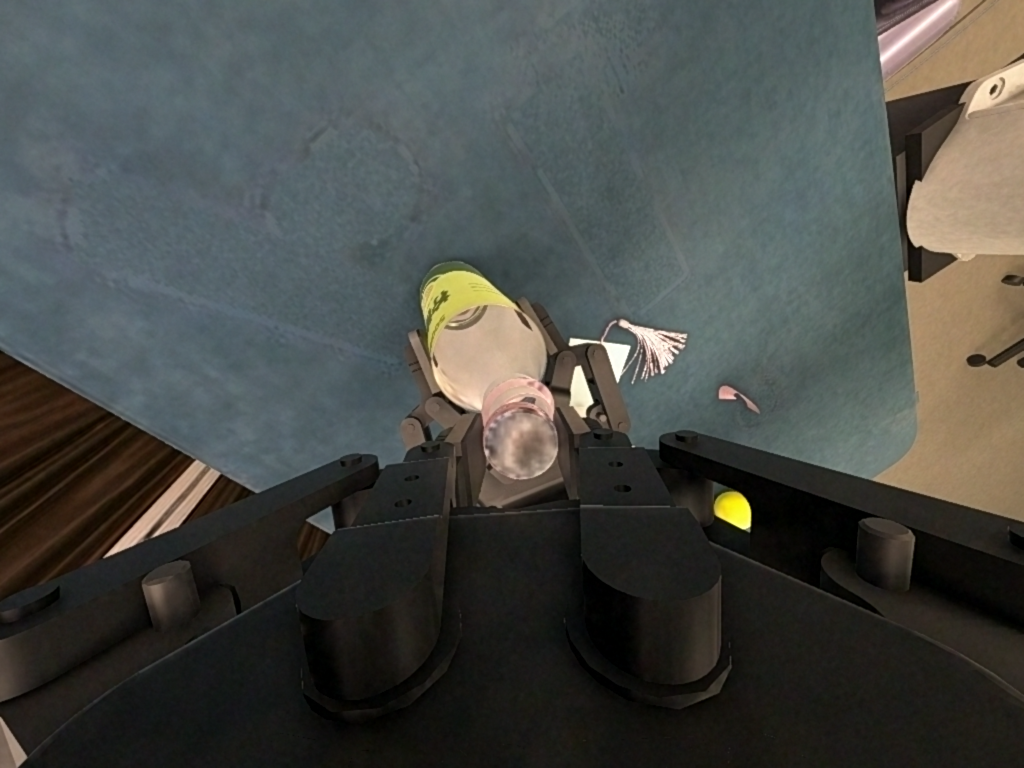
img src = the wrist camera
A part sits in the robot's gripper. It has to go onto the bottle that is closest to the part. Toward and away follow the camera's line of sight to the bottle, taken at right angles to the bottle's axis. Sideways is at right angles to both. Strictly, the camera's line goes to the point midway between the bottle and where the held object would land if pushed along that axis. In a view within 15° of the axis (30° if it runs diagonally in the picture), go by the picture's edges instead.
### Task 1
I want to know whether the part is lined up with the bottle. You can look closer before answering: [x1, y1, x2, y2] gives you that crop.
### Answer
[440, 340, 590, 490]
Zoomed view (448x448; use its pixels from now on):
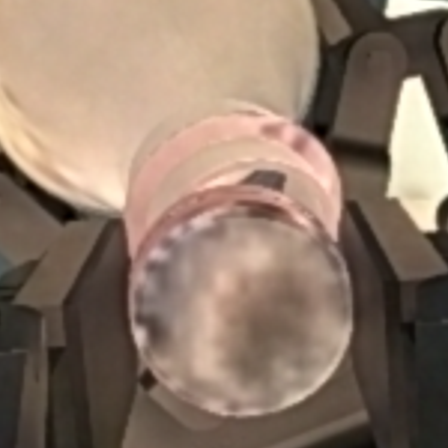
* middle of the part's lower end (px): [237, 290]
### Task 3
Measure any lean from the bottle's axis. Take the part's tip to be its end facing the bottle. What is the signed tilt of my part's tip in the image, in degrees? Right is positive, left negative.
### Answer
6.6°
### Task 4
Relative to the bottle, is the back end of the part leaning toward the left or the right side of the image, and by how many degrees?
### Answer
Toward the left side, 6.6 degrees
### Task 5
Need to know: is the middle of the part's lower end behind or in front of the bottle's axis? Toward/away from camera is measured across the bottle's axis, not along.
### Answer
behind
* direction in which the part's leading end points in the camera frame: [0.02, -0.17, 0.98]
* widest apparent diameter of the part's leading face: 219 px
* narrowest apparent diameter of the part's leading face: 208 px
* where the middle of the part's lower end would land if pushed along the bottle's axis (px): [227, 264]
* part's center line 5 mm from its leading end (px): [237, 303]
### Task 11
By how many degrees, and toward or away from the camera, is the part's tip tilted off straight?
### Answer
19.4 degrees, away from the camera.
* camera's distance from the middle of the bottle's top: 14.3 cm
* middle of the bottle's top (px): [249, 241]
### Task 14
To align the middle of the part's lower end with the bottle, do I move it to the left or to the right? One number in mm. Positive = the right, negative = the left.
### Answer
+3.9
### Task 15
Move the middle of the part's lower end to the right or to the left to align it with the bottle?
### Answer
right
